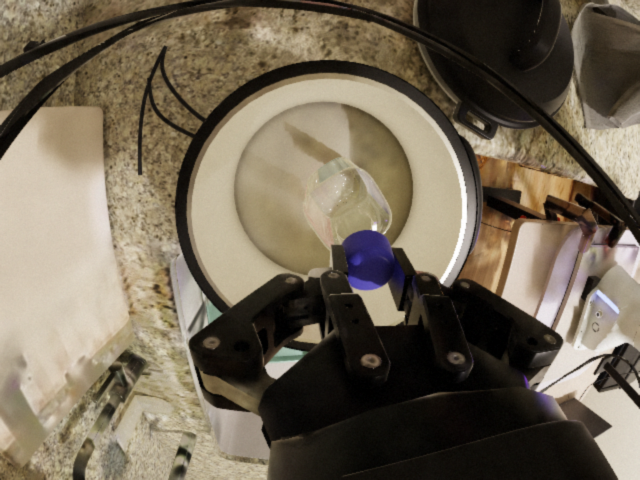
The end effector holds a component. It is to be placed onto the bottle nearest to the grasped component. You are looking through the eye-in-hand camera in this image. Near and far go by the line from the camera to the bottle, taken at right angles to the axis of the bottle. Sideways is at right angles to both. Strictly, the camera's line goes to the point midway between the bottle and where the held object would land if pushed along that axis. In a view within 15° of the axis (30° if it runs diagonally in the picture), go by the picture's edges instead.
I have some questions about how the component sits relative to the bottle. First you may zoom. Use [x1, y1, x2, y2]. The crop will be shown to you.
[280, 190, 400, 310]
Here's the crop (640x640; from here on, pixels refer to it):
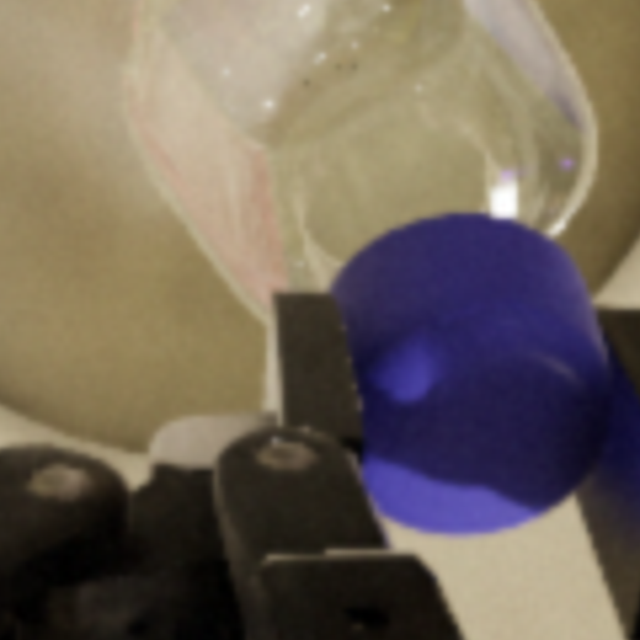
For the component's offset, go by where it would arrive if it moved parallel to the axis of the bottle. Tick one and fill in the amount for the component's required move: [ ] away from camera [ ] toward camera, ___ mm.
Toward camera, 7.5 mm
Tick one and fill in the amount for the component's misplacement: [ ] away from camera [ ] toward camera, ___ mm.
Away from camera, 7.5 mm
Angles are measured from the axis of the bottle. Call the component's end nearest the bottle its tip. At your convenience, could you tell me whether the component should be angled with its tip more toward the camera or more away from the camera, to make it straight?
Away
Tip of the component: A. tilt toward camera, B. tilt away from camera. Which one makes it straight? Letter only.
B
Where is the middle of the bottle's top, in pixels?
(410, 230)
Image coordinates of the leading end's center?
(454, 329)
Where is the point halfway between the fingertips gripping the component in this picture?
(454, 378)
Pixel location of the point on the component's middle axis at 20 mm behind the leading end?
(477, 445)
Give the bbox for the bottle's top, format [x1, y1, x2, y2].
[303, 126, 516, 329]
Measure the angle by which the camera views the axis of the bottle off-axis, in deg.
20.8 degrees
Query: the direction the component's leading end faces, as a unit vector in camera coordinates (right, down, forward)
[0.00, -0.56, 0.83]
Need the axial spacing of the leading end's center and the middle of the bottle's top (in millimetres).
14.4 mm
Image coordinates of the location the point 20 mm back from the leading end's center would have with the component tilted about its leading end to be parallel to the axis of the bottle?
(485, 407)
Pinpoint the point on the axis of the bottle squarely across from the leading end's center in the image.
(428, 273)
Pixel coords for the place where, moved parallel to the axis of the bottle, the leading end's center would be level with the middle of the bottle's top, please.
(434, 283)
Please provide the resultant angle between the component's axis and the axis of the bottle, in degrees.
13.4 degrees
